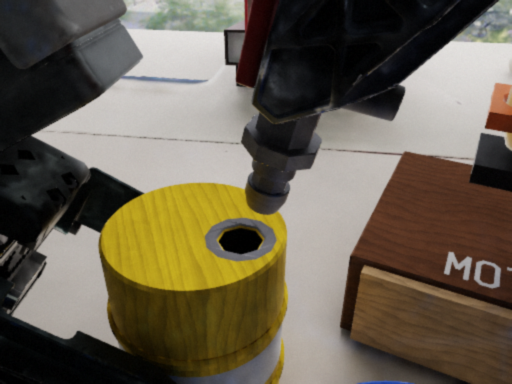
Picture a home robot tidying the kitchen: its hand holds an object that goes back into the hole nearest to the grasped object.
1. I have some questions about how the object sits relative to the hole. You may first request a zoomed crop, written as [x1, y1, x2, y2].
[140, 40, 420, 320]
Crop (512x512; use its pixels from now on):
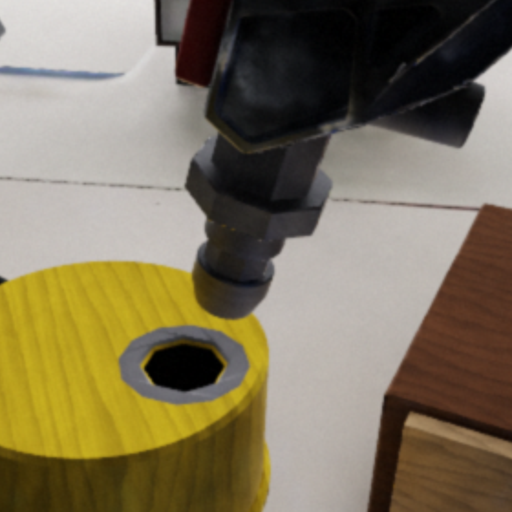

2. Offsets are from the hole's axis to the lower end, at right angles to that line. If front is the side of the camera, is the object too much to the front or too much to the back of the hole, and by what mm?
Too much to the front, 6 mm.

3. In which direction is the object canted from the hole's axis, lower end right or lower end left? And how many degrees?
12.4 deg left

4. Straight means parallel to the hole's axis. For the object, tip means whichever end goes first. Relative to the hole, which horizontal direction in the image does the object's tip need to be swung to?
Right

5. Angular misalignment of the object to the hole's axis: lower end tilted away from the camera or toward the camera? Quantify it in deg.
6.4 deg away

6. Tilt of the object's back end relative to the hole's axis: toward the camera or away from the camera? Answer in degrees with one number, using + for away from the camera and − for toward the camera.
-6.4
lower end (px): (224, 300)
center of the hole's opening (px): (184, 362)
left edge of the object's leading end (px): (191, 294)
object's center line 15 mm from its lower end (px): (248, 222)
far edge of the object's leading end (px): (224, 279)
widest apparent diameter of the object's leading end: 67 px
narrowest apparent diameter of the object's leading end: 41 px
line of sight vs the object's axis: 51.8 deg
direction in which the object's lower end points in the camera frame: [-0.22, 0.77, 0.60]

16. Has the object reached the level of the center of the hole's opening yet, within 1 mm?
no
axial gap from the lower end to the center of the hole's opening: 17 mm
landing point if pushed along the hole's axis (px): (222, 384)
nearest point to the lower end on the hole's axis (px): (183, 279)
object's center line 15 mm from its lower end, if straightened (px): (225, 214)
